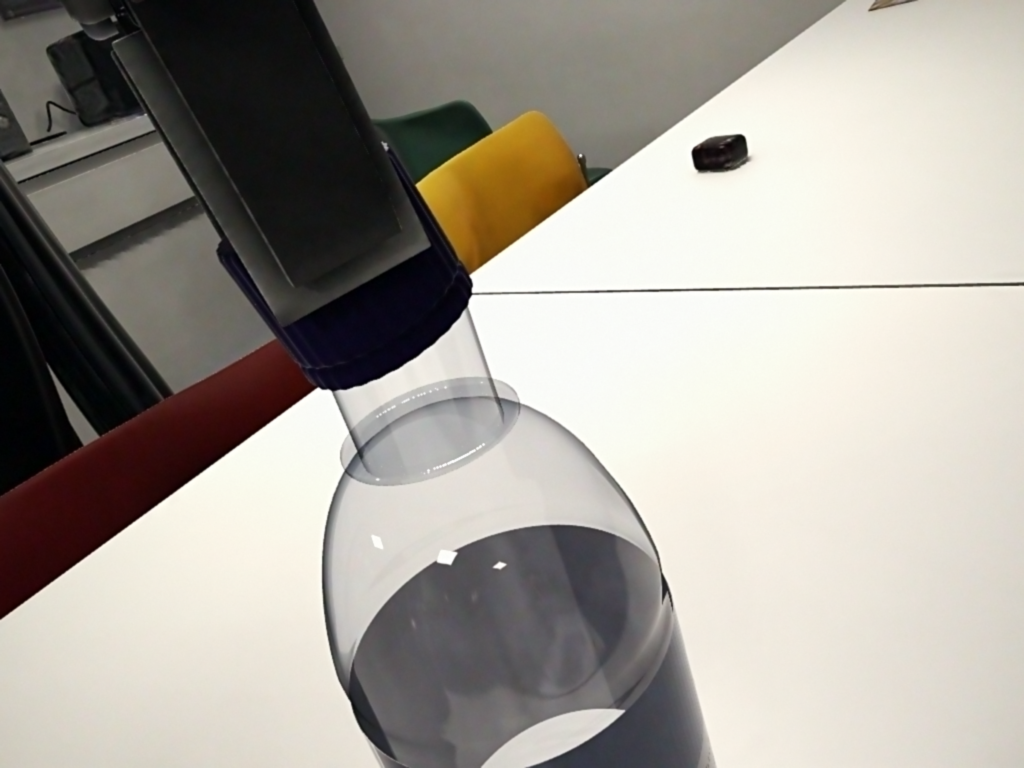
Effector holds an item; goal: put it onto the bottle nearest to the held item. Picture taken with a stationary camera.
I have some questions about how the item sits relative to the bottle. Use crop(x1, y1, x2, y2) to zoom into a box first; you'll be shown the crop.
crop(180, 160, 570, 550)
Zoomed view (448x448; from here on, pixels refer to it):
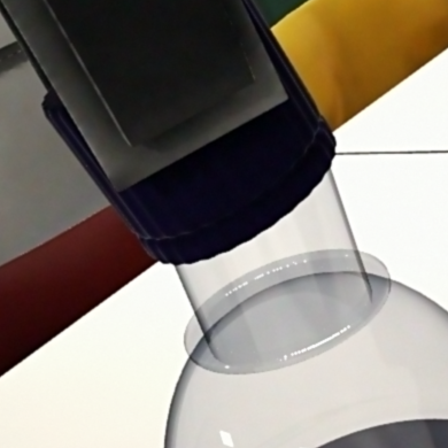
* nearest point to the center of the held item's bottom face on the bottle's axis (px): (244, 197)
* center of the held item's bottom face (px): (244, 195)

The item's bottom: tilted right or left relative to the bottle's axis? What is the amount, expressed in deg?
12° right
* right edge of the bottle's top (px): (386, 263)
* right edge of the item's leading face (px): (337, 138)
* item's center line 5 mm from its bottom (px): (224, 166)
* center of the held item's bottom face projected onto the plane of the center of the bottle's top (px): (284, 300)
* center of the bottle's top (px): (285, 302)
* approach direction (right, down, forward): [0.28, 0.86, 0.43]

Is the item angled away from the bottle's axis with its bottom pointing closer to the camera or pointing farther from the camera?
farther
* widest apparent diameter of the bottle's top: 217 px
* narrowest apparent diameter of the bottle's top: 95 px

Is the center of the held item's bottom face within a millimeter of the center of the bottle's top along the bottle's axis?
no
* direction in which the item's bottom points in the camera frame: [0.46, 0.75, 0.48]

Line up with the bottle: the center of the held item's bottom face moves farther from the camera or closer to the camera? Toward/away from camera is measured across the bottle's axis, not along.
closer

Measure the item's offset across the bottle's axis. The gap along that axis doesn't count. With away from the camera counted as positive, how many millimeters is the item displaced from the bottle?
0.7 mm
